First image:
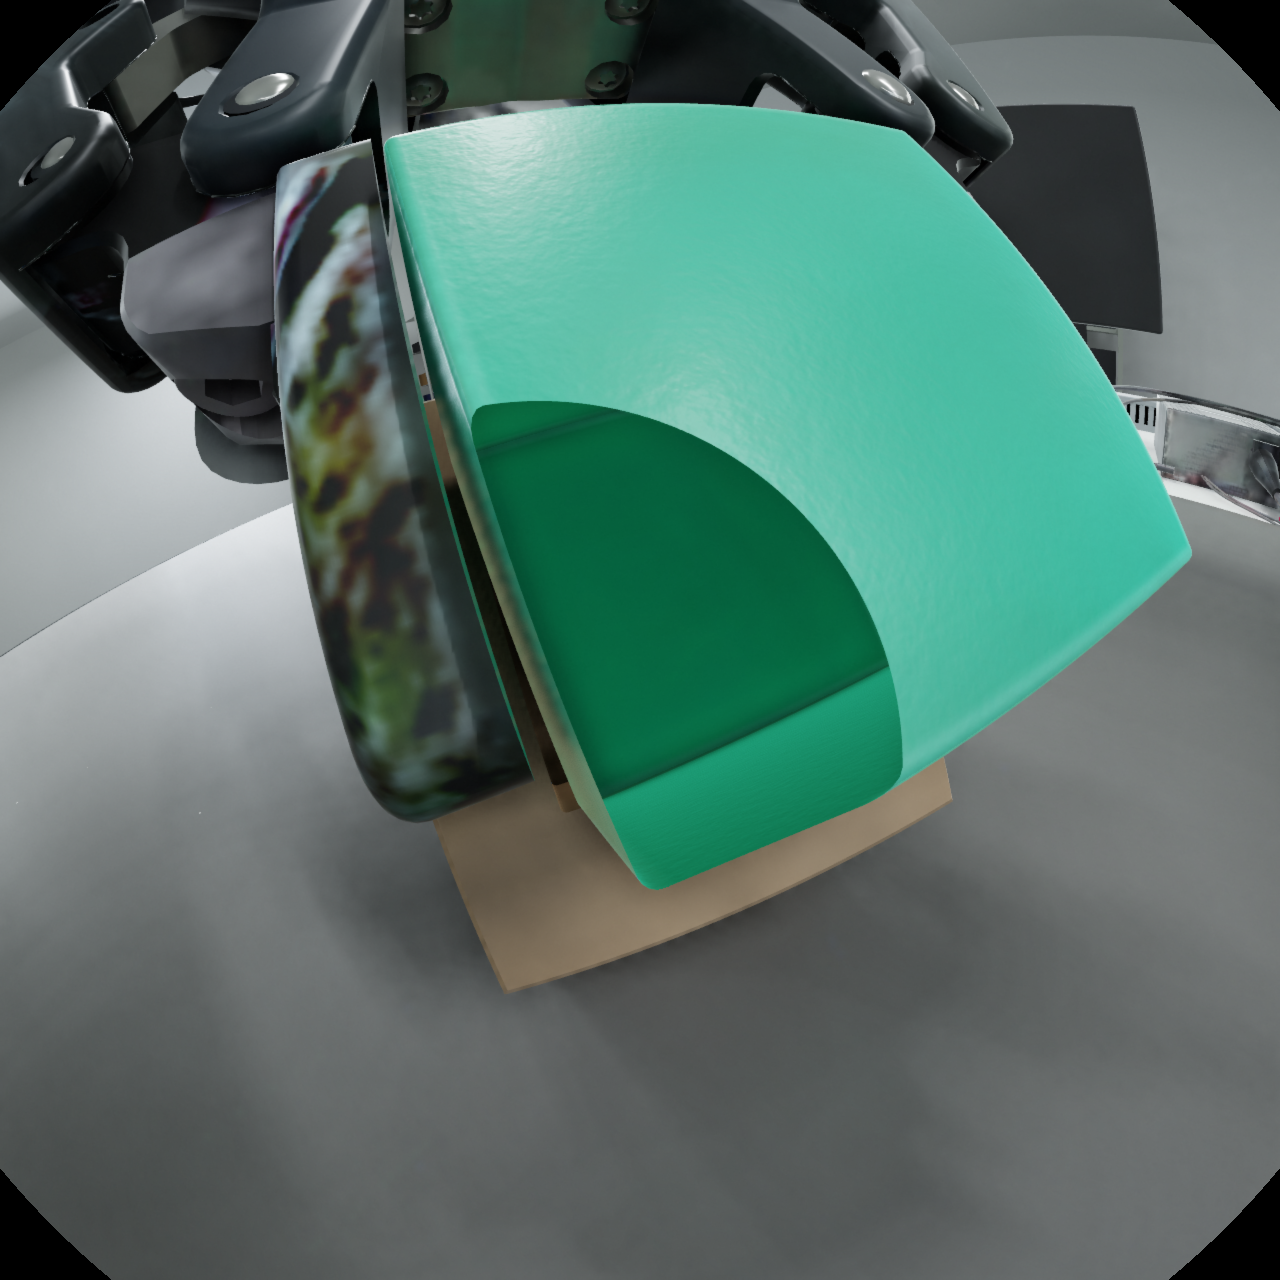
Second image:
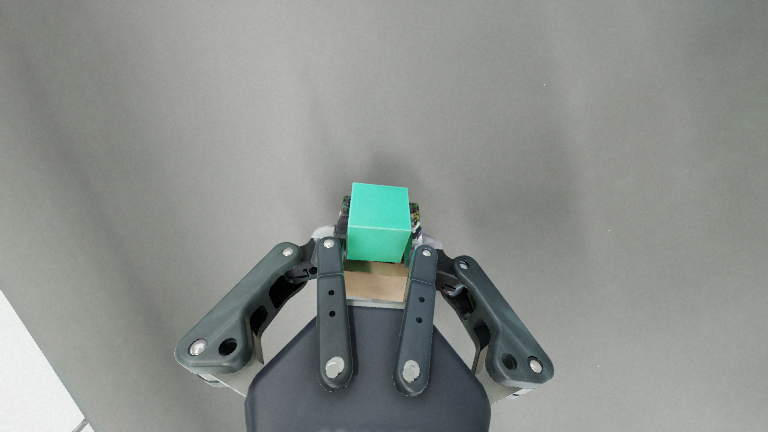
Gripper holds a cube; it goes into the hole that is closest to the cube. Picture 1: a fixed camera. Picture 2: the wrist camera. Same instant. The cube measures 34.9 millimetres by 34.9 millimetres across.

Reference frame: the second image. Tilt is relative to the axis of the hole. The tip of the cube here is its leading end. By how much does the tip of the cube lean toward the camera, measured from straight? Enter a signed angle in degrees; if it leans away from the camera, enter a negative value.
-7°

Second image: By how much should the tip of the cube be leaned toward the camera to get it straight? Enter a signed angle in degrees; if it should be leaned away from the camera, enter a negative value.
7°

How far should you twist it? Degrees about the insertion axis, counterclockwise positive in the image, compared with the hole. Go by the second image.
-4

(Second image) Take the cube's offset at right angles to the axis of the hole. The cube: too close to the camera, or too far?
Too close

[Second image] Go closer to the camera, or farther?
Farther.

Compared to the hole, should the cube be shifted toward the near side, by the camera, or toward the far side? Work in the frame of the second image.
Toward the far side, 2 mm.

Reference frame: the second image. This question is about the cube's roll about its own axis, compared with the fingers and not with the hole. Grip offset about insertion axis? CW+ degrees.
-2°

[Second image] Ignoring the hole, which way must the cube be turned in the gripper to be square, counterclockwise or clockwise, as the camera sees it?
It must be turned clockwise in the gripper.
